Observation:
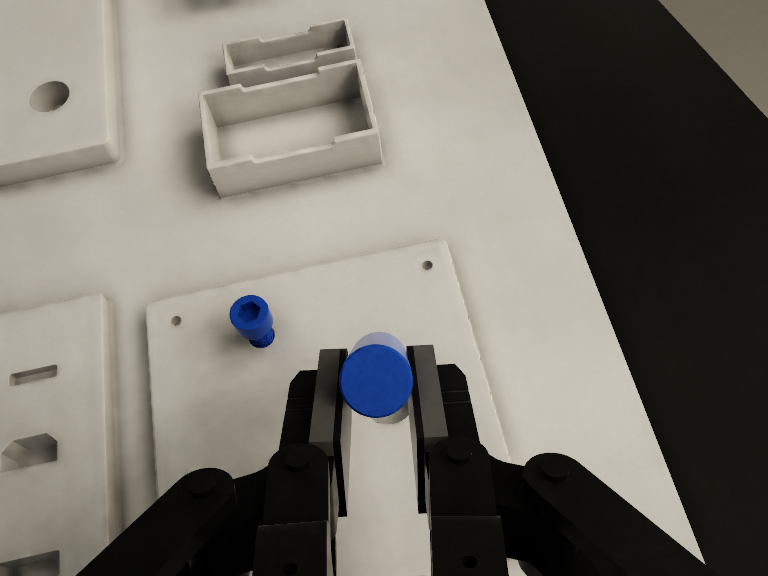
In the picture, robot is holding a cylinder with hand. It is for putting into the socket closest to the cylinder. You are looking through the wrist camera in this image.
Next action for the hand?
Swing the cylinder's top 28 degrees further from the camera, pivoting on its lower end. Shift the cylinder 0.16 cm further from the camera. Then slide it straight in.
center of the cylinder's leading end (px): (379, 360)
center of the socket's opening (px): (388, 398)
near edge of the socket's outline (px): (393, 423)
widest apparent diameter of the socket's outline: 53 px
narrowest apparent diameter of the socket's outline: 50 px
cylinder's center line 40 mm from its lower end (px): (376, 376)
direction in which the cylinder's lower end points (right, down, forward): [0.01, 0.00, 1.00]
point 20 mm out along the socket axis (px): (383, 375)
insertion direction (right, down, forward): [0.08, 0.47, 0.88]
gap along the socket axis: 3.59 cm
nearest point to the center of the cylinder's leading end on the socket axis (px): (379, 355)
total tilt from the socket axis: 28 degrees
